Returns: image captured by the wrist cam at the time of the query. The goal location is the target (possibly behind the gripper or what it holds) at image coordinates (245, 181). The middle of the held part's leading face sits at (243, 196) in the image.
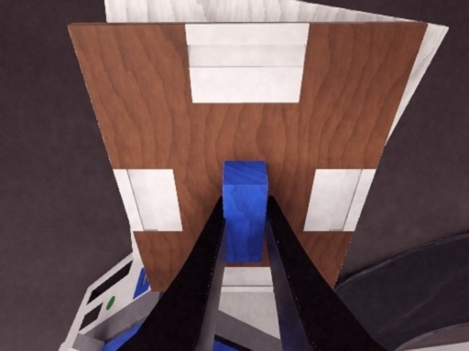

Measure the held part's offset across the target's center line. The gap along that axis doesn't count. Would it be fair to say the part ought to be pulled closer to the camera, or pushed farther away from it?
pulled

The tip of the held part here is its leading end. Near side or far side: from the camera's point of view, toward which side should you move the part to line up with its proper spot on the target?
Near side

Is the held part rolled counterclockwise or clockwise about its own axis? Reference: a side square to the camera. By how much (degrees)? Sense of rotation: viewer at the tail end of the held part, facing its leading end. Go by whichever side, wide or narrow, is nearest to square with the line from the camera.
2 degrees clockwise

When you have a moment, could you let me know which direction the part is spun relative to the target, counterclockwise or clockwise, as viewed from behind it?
Counterclockwise

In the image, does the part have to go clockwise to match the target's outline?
Yes.

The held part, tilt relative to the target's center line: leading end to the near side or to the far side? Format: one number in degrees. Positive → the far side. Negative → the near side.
+1

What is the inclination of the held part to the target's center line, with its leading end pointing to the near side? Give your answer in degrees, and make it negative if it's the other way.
-1

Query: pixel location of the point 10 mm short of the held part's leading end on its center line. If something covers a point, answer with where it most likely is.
(243, 212)

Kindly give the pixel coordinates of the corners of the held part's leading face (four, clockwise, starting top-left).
(72, 22), (422, 21), (330, 286), (152, 285)

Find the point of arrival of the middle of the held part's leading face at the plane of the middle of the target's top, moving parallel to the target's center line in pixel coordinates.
(243, 192)

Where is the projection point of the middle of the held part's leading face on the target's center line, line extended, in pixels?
(245, 186)
